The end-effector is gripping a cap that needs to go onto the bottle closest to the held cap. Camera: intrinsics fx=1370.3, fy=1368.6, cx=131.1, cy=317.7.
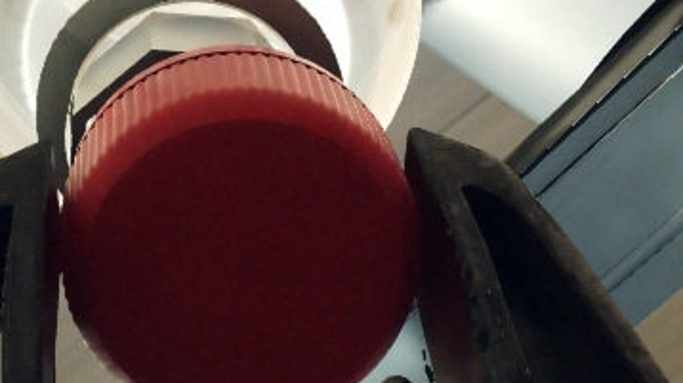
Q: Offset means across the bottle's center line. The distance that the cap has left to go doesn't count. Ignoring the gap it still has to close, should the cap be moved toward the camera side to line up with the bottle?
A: Yes
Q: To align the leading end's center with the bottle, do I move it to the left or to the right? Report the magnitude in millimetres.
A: Left, 3 mm
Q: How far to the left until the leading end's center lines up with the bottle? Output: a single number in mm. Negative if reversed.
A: 3
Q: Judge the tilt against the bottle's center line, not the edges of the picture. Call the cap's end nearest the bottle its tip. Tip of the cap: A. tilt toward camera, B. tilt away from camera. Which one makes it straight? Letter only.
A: A
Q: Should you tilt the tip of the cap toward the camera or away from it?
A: toward
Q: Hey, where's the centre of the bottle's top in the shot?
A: (192, 172)
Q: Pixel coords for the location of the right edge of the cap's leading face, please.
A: (398, 195)
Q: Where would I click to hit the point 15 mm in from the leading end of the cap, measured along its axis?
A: (241, 267)
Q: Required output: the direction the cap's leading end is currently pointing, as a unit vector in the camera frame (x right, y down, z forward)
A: [0.01, -0.39, 0.92]
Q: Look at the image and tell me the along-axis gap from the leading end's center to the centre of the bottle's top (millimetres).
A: 7 mm
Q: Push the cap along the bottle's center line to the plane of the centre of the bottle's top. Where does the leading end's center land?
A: (228, 183)
